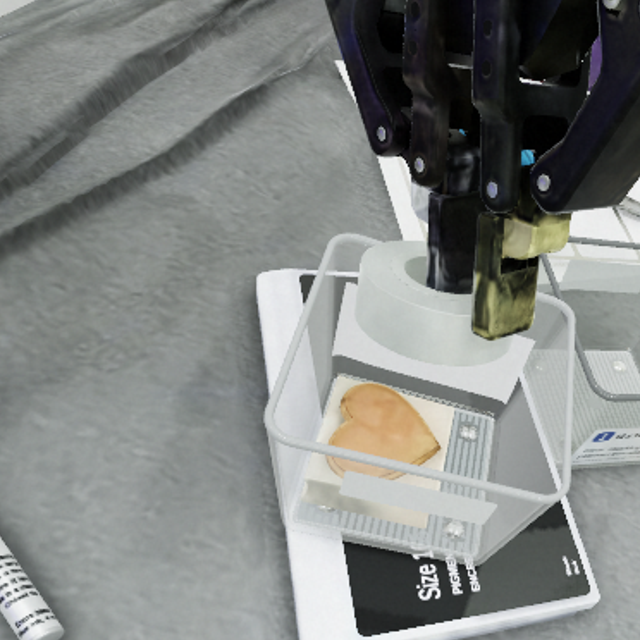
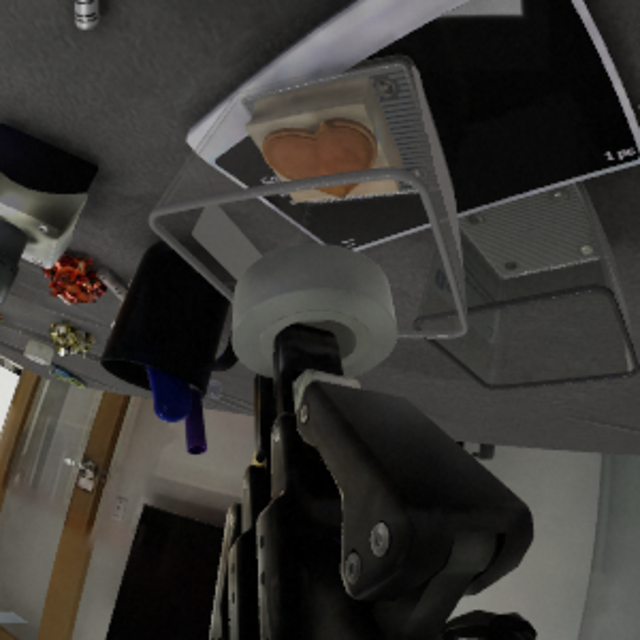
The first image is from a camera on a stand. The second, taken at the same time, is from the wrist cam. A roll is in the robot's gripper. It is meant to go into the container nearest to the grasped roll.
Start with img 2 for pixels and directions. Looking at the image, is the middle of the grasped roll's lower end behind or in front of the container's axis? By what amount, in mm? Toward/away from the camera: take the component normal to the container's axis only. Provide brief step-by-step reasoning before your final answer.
Img 2: leading end at (312, 299), container at (319, 280)
Img 1: leading end at (435, 324), container at (444, 356)
Let g be the gap along the axis, d the offset away from img 2's camera, and s the offset to the right in img 2
s ≈ -1.0 mm
In img 2 it looks 6.9 mm out along the axis: 0.87 g + 0.49 d = 6.9
In img 1 it looks -6.9 mm across the axis (right is positive): 0.93 d + 0.37 s = -6.9
Solving: g = 11.9 mm, d = -7.0 mm
Answer: in front, 7.0 mm
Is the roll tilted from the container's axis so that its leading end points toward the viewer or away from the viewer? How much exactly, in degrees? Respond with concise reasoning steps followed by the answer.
Leading end at (312, 299)
10 mm back along its center line: (313, 322)
If it were straight, that would be at (306, 325)
The difference has a component of 2.8 px toward the viewer
At about 1.2 px/mm, that's 2.8 / 1.2 = 2.3 mm
Its back end leans asin(2.3 / 10) = 13° that way, so its leading end points away from the viewer
Answer: away, 13°
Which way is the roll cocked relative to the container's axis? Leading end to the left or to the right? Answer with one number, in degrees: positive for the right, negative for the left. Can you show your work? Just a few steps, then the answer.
Leading end at (312, 299)
10 mm back along its center line: (313, 322)
If it were straight, that would be at (306, 325)
The difference has a component of 6.6 px to the right
At about 2.98 px/mm, that's 6.6 / 2.98 = 2.2 mm
Its back end leans asin(2.2 / 10) = 13° that way, so its leading end points to the left
Answer: -13
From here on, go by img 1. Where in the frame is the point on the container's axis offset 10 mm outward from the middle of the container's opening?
(451, 338)
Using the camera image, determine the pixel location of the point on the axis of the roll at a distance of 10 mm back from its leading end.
(440, 298)
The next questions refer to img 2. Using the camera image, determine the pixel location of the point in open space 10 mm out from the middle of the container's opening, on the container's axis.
(313, 303)
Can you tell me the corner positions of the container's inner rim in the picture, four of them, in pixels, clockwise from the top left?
(144, 219), (413, 177), (465, 337), (269, 334)
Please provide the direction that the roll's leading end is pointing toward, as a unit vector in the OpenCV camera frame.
[-0.01, -0.83, 0.56]
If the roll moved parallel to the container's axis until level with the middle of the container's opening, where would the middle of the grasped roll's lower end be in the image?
(318, 270)
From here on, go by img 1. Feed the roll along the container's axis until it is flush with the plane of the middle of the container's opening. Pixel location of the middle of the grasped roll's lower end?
(427, 346)
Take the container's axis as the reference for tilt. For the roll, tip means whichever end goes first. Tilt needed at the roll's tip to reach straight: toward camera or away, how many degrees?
Away, 17°
